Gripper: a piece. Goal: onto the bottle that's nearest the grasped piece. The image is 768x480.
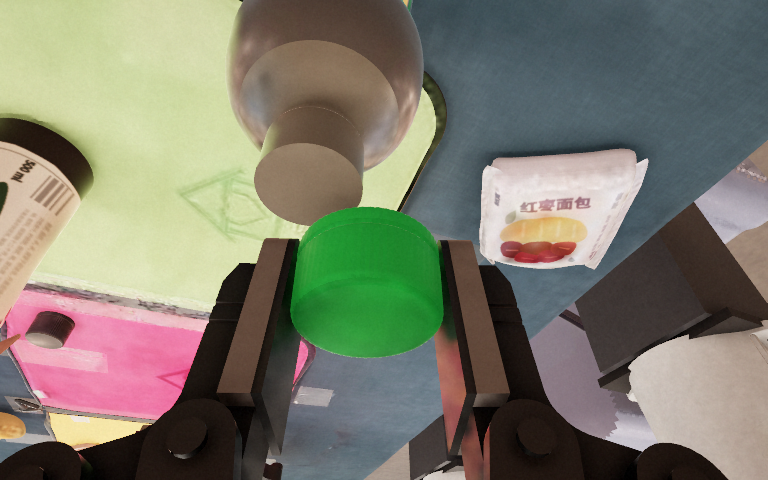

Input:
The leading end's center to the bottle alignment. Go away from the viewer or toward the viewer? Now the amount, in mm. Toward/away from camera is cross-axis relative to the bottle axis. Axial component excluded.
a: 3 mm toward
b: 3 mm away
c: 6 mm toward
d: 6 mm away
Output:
a
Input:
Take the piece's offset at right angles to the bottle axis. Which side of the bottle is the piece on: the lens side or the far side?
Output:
the far side
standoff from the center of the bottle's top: 17 mm
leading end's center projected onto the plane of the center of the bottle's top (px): (369, 203)
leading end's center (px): (368, 255)
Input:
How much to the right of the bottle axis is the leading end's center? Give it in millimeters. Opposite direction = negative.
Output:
+15
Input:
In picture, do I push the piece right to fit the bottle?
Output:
No
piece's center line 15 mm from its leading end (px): (367, 313)
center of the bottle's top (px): (309, 188)
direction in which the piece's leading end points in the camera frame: [0.00, -0.73, 0.68]
